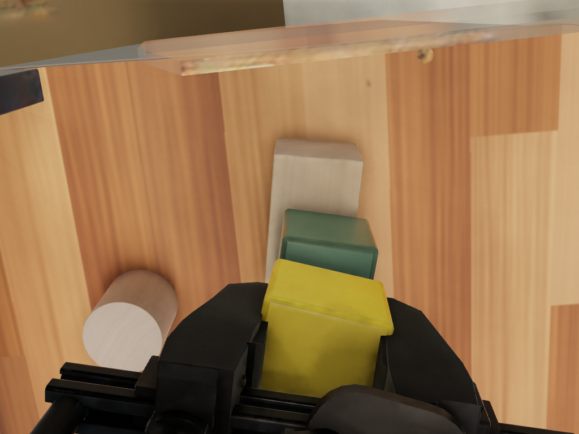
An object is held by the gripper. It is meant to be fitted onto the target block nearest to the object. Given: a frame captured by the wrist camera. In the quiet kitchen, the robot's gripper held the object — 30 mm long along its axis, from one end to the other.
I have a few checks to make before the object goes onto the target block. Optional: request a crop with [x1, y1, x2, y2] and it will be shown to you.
[220, 200, 450, 430]
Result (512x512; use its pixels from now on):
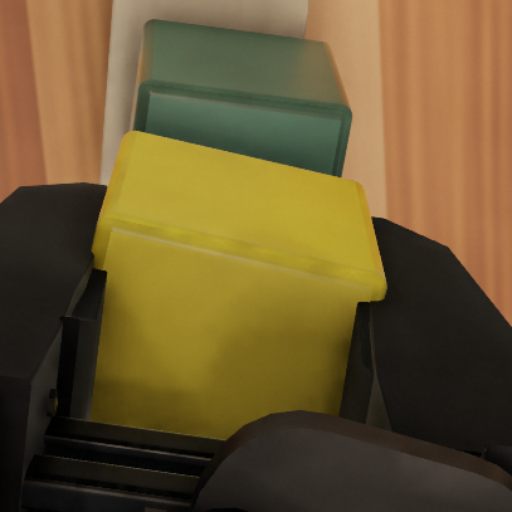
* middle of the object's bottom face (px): (219, 262)
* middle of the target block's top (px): (231, 197)
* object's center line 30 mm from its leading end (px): (213, 375)
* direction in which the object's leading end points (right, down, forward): [0.06, -0.22, 0.97]
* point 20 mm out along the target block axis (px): (237, 265)
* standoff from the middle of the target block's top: 1.97 cm
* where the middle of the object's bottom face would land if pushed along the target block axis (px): (215, 196)
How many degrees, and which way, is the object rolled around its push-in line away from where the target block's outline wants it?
4.7° clockwise.
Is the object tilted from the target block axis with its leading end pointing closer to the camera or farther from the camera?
farther
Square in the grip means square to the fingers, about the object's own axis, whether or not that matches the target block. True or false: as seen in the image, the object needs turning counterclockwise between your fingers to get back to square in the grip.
True
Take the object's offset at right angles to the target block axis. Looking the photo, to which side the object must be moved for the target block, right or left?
Right
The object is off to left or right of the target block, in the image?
Left
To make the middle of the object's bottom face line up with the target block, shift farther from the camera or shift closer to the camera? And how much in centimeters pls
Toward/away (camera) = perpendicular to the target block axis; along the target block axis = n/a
farther, 0.03 cm
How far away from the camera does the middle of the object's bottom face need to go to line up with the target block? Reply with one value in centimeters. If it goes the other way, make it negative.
+0.03
